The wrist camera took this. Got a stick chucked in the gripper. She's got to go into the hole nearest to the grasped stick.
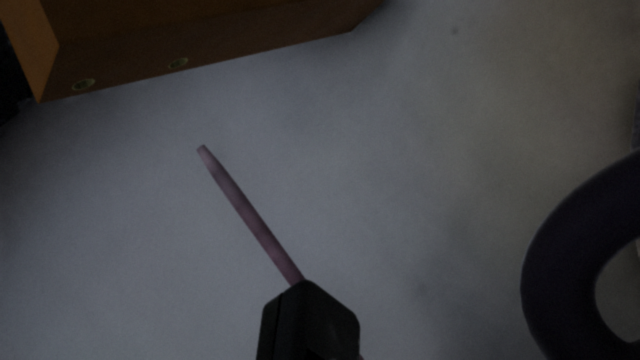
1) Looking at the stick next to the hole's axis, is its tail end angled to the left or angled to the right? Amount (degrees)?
11° right
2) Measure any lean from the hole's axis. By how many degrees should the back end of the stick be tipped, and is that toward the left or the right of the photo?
11°, toward the left.
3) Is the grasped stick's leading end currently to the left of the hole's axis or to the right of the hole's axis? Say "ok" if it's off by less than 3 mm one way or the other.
left
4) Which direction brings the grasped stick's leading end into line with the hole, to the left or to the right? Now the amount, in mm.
4 mm right
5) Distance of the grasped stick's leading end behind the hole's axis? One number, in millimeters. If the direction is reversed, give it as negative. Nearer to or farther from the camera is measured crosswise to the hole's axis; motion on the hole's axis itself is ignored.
4
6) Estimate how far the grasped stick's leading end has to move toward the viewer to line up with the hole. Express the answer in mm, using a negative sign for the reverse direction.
4
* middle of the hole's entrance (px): (178, 63)
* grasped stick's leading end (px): (200, 147)
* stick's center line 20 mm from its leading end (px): (244, 208)
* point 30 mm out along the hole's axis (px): (225, 166)
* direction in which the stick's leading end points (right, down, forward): [-0.59, -0.81, 0.04]
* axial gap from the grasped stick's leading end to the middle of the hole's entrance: 22 mm
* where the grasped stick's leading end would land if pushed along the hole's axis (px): (166, 73)
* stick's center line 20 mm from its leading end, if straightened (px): (231, 215)
